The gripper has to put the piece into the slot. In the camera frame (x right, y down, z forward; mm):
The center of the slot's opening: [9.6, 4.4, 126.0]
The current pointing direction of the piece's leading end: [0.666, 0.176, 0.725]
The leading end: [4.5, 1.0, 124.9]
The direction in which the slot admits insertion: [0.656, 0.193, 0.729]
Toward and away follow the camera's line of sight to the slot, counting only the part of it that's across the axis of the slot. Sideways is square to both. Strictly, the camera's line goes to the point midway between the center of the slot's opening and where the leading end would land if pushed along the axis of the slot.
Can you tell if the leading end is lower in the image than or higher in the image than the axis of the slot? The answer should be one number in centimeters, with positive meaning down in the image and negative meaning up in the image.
-0.18

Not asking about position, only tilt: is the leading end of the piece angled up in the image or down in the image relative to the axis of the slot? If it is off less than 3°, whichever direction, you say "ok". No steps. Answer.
ok

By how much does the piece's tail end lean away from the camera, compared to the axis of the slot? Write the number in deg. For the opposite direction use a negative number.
0.4

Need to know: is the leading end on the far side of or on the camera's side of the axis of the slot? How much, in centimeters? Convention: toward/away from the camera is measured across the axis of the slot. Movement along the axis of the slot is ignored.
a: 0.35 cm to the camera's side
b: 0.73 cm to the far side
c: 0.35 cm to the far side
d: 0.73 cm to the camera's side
c
